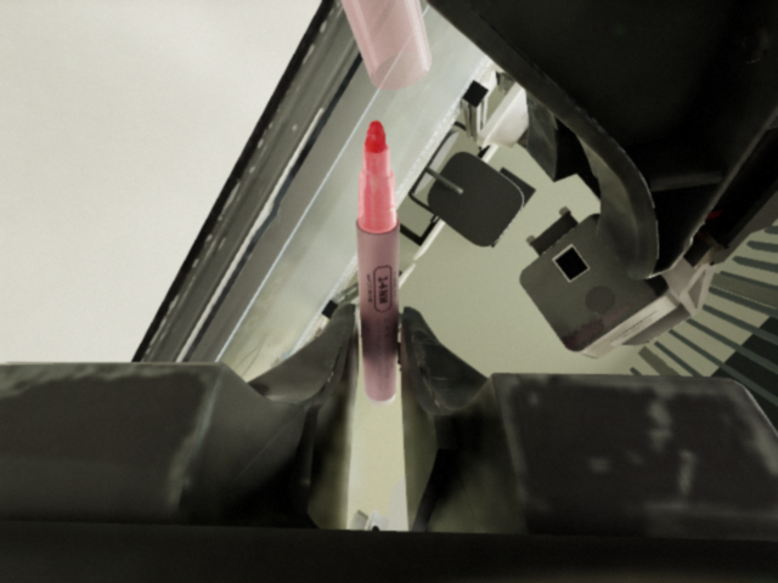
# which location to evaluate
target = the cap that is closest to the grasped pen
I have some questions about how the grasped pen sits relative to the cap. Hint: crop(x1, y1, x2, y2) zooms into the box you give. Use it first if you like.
crop(260, 40, 480, 260)
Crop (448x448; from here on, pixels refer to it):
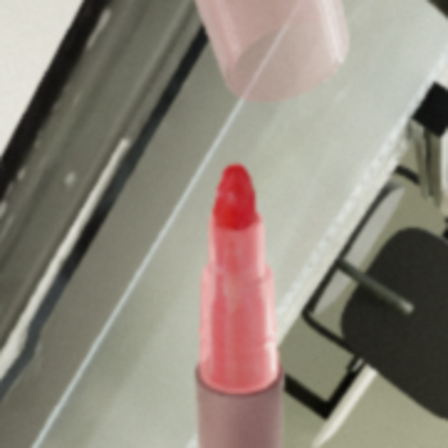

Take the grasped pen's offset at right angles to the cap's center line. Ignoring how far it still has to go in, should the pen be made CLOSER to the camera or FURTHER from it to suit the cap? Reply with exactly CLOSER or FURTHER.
FURTHER

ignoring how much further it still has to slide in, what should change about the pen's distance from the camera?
make it farther

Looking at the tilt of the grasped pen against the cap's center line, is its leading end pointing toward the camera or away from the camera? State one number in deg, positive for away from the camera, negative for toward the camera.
+13.8

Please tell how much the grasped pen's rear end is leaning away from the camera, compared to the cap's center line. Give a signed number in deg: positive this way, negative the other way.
-13.8

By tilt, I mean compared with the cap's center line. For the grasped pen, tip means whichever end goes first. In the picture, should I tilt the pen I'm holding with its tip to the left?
Yes

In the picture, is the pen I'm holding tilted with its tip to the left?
No

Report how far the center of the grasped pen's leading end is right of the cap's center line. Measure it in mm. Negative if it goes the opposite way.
-8.2
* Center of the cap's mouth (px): (286, 59)
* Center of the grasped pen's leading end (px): (236, 165)
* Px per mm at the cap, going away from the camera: 6.1
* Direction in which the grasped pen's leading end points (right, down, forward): [0.00, -0.73, -0.69]
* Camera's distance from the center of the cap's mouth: 10.0 cm
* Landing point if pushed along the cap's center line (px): (210, 96)
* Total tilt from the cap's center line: 23.3°
